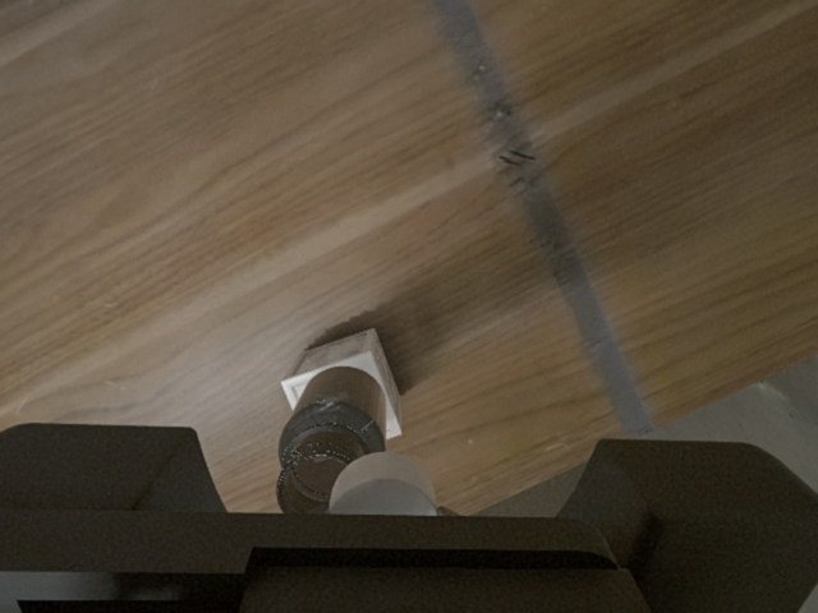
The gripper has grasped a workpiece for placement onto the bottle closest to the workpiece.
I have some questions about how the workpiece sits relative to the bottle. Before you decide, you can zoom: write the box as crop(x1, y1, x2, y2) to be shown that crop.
crop(210, 273, 550, 613)
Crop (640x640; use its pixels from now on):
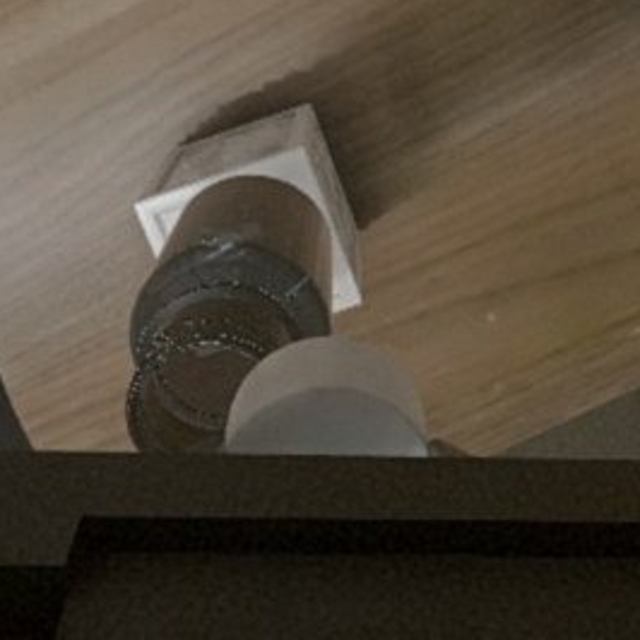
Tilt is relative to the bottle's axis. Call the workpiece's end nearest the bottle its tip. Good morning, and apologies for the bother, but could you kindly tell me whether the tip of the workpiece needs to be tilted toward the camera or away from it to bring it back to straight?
Toward
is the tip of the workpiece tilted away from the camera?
yes
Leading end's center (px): (326, 429)
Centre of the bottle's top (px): (210, 415)
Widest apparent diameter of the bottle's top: 172 px
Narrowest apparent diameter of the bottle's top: 152 px
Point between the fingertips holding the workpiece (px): (320, 457)
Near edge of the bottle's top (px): (220, 337)
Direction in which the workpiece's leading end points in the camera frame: [-0.06, -0.11, 0.99]
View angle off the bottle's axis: 35 deg
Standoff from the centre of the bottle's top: 0.0042 m
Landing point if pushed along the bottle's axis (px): (327, 415)
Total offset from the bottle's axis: 0.0227 m
